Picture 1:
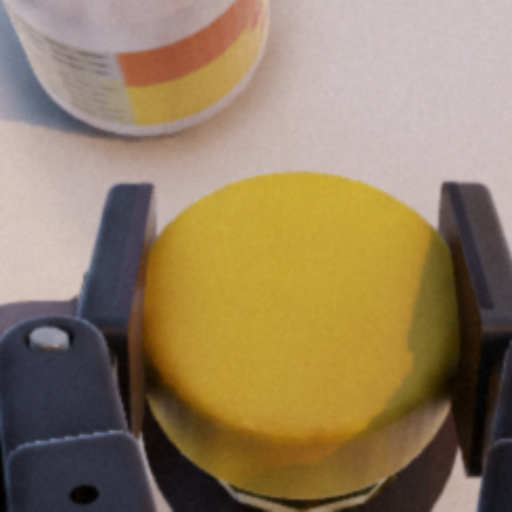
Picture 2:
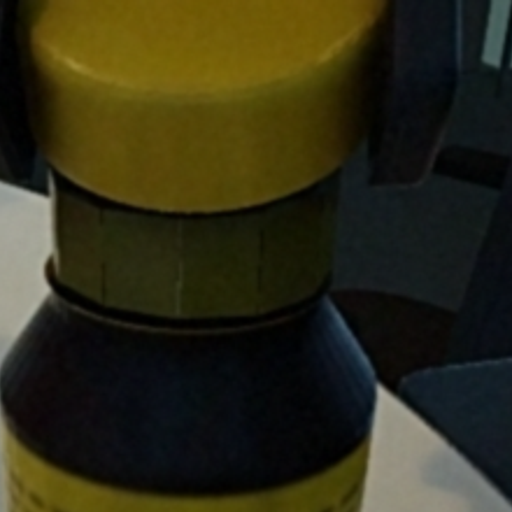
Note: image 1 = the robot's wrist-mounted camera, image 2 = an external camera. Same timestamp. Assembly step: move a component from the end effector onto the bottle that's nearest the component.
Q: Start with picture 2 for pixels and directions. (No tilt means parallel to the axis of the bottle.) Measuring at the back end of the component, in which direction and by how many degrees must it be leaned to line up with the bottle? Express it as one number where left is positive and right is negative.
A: -2°
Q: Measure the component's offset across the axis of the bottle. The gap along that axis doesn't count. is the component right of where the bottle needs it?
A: yes
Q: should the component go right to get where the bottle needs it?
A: no
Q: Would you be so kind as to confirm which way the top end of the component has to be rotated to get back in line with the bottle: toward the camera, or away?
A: Away
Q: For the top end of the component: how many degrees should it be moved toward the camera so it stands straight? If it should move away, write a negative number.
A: -23°
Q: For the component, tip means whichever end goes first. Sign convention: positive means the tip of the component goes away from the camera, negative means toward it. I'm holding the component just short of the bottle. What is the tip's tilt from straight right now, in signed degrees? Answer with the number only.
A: 23
